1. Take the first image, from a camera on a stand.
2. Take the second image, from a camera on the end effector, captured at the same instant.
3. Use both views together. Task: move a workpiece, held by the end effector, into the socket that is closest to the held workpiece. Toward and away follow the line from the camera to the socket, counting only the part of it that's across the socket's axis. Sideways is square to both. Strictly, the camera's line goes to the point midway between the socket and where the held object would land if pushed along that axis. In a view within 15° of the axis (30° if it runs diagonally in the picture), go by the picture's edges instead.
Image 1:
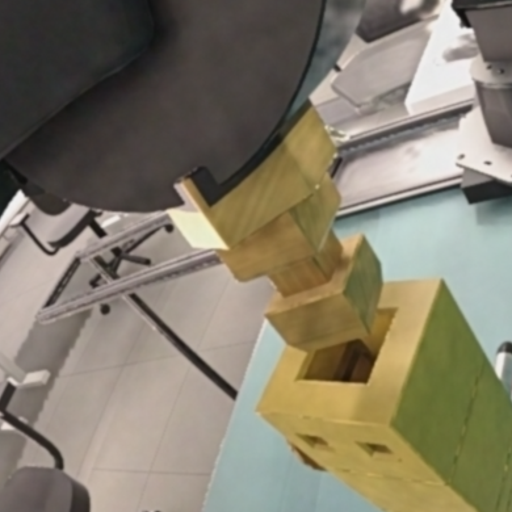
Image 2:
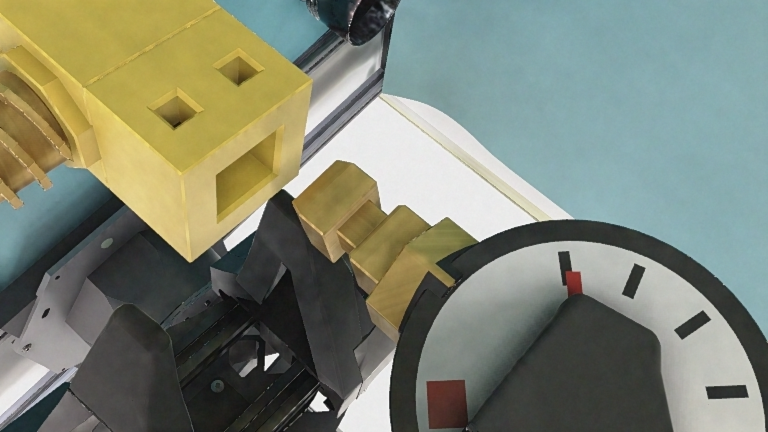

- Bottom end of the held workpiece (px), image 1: (345, 318)
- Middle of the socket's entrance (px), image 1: (345, 344)
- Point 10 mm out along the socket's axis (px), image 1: (311, 303)
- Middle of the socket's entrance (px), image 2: (249, 175)
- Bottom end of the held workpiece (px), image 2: (319, 193)
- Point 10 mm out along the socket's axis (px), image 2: (295, 214)
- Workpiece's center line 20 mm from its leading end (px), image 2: (409, 270)
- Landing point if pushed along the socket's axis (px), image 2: (278, 159)
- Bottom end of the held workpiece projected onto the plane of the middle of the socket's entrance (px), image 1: (376, 357)
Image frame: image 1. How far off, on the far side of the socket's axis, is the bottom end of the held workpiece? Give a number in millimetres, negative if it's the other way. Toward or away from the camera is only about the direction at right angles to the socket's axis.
-6.7
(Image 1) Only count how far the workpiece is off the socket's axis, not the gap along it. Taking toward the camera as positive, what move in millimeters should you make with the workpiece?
-6.7 mm
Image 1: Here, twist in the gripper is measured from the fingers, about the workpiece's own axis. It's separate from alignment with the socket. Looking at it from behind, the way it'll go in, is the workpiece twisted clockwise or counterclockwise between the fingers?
counterclockwise
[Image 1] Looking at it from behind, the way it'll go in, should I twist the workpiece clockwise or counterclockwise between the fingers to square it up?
clockwise
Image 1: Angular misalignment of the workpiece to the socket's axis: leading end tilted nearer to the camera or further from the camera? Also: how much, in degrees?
Nearer, 7.0°
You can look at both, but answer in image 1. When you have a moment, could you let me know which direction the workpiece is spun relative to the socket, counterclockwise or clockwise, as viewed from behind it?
Counterclockwise
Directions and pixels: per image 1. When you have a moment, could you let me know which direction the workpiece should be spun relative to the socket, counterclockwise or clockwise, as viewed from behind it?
Clockwise
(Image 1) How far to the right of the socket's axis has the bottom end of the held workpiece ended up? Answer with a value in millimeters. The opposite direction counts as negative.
2.4
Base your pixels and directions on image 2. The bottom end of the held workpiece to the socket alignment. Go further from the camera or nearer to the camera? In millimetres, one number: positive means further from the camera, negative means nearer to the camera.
-5.1
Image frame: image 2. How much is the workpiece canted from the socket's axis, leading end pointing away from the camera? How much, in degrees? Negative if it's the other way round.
7.4
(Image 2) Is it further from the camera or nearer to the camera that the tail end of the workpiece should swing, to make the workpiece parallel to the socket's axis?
Further
